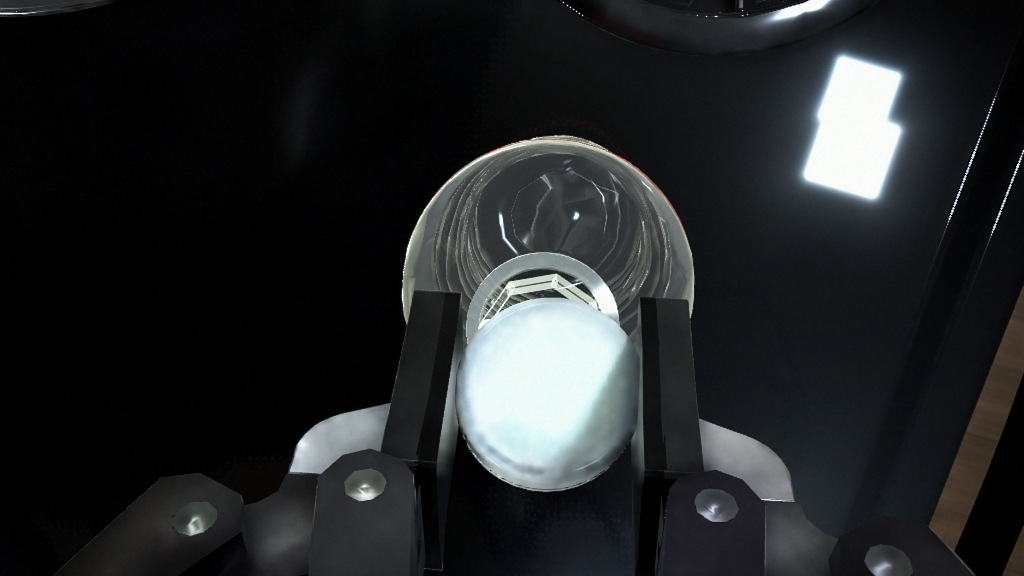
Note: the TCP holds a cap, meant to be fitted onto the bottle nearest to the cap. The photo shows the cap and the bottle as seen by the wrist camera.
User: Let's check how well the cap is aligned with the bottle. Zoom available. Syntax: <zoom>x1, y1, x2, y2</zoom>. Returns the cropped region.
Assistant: <zoom>400, 230, 730, 560</zoom>
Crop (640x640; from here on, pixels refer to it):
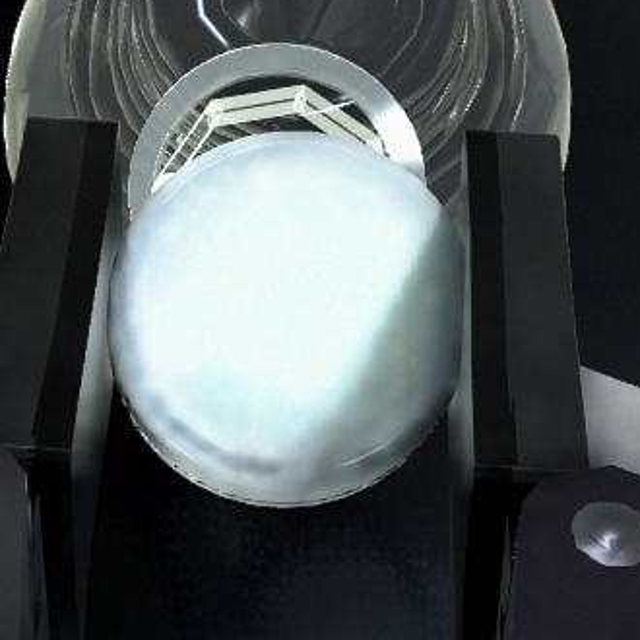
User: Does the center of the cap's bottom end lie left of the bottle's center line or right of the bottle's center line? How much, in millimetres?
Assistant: Right, 2.2 mm
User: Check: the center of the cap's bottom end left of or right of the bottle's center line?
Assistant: Right
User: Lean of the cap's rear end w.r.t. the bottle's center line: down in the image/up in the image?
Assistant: Up
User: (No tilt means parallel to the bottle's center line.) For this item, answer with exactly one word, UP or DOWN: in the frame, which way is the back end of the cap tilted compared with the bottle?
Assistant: UP
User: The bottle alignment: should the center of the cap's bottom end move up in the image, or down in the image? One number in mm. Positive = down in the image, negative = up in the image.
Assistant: -2.9
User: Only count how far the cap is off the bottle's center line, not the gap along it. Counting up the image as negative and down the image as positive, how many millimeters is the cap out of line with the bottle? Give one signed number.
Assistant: +2.9 mm
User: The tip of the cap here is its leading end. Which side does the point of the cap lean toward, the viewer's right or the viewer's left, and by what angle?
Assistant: The viewer's left, 2°
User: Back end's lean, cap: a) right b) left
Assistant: a
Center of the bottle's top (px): (274, 219)
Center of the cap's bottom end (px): (287, 329)
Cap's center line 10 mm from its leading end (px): (287, 305)
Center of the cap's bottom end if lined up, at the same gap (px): (260, 294)
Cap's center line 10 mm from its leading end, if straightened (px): (282, 366)
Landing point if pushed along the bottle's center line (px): (298, 250)
